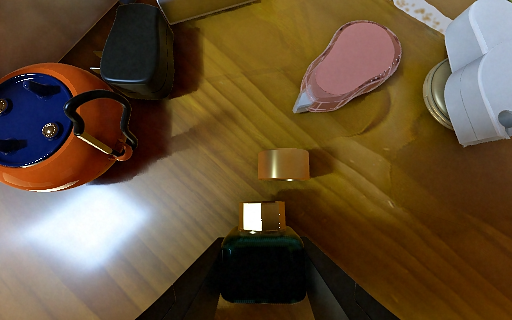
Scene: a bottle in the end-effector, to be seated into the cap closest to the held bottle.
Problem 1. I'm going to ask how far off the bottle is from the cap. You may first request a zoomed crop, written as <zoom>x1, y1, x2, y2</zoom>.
<zoom>190, 140, 350, 300</zoom>
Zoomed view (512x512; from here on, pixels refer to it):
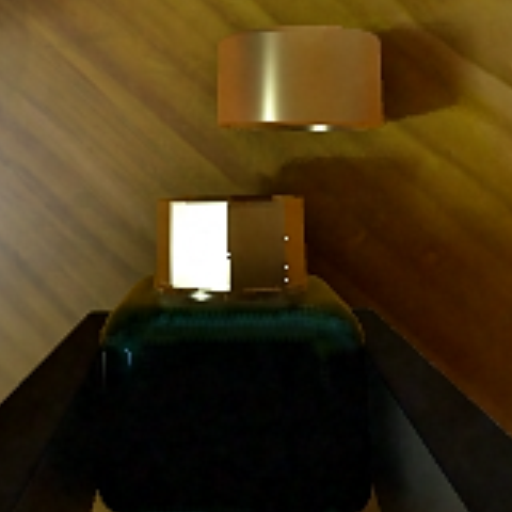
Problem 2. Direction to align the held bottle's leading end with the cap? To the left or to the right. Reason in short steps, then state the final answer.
Leading end at (229, 196), cap at (298, 128)
Gap along the axis ≈ 12.4 mm
Pushed straight in, it lands at (230, 126)
Its miss has a component of 68.3 px to the left
Scale that way ≈ 5.45 px/mm
Offset = 68.3 / 5.45 = 12.5 mm
Answer: right
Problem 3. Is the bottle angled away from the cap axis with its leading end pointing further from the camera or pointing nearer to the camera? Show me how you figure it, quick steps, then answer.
If it were straight, the bottle would be seen about 95° from end-on
It's seen about 92° from end-on
Its rear end leans 95 - 92 = 3° nearer to the camera, so its leading end points further from the camera
Answer: further
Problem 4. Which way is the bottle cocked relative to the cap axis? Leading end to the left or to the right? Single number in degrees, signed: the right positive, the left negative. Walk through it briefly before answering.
Leading end at (229, 196)
30 mm back along its center line: (231, 381)
If it were straight, that would be at (228, 378)
The difference has a component of 4.1 px to the right
At about 5.95 px/mm, that's 4.1 / 5.95 = 0.7 mm
Its rear end leans asin(0.7 / 30) = 1° that way, so its leading end points to the left
Answer: -1
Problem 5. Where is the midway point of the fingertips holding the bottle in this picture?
(218, 335)
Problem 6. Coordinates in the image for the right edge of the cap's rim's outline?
(371, 128)
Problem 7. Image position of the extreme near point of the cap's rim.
(303, 125)
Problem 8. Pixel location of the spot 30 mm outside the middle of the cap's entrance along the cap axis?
(300, 295)
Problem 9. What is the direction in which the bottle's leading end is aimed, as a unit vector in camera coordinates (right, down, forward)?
[-0.01, -0.98, 0.20]
